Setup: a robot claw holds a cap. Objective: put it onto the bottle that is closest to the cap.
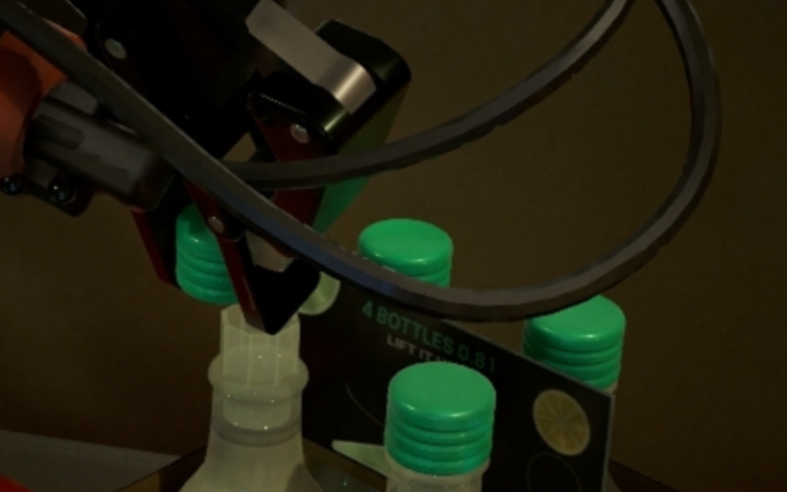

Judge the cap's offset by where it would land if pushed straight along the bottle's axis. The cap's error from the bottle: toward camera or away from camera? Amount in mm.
Away from camera, 4.2 mm.
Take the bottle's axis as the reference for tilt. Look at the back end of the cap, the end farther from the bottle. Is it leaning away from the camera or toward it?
Toward it
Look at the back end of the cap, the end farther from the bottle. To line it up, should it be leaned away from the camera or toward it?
Away
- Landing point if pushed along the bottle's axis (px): (226, 308)
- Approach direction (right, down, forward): [-0.05, 0.89, 0.46]
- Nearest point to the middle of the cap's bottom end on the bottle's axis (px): (261, 287)
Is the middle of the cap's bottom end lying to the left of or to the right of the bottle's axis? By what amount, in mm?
8.6 mm left
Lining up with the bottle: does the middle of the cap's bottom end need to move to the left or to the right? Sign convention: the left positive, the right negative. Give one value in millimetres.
-8.6
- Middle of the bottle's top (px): (260, 317)
